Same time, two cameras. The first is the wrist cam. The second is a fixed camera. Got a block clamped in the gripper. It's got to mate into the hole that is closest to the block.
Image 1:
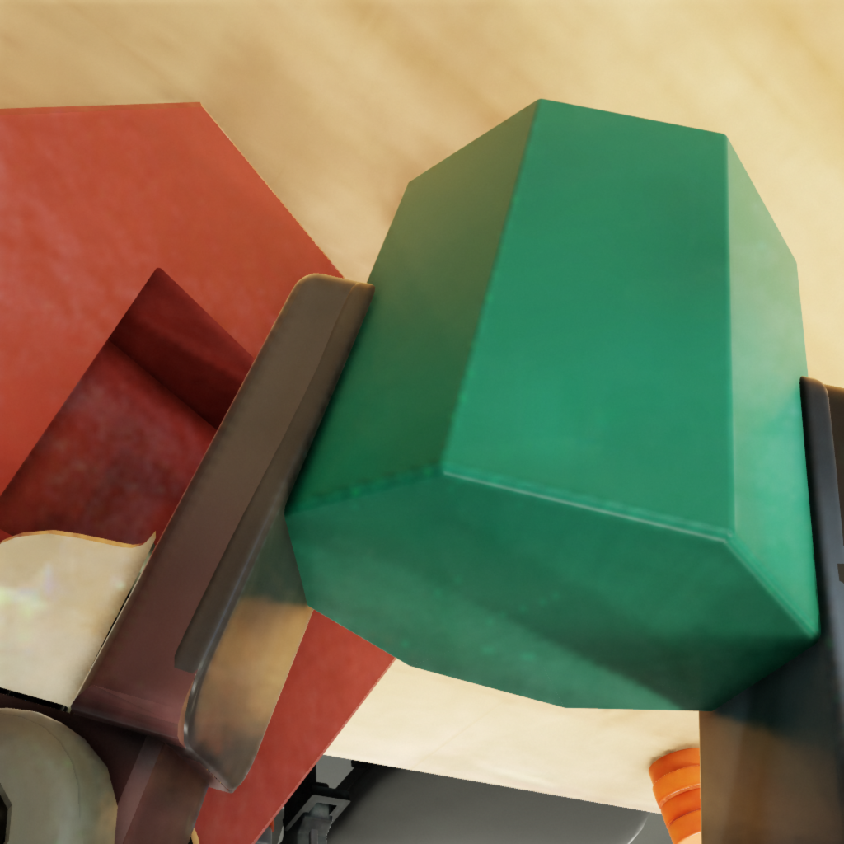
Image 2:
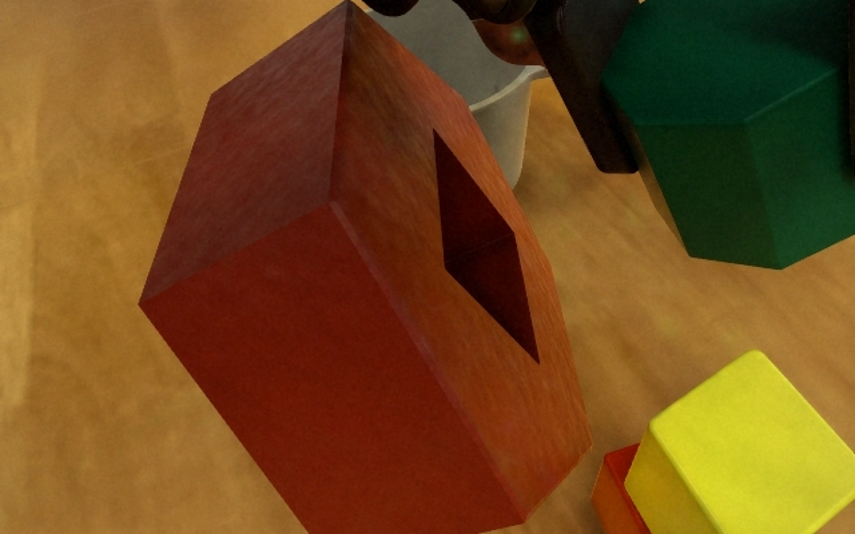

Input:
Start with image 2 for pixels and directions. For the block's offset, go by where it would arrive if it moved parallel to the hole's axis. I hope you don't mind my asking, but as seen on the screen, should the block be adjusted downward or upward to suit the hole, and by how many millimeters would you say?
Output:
Downward, 0.7 mm
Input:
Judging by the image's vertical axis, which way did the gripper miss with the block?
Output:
Up
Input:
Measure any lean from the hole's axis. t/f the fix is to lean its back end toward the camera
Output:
true
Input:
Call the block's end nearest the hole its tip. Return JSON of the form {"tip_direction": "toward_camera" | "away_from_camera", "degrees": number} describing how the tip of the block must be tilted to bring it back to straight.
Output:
{"tip_direction": "away_from_camera", "degrees": 6}
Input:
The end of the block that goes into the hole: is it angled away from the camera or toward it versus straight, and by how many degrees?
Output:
Toward the camera, 6°
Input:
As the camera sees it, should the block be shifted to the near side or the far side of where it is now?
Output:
the far side
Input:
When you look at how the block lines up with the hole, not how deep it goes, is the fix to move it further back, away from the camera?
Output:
Yes
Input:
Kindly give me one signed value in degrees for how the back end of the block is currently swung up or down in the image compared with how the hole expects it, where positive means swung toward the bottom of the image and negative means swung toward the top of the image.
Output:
-6°
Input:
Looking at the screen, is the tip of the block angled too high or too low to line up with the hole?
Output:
Too low
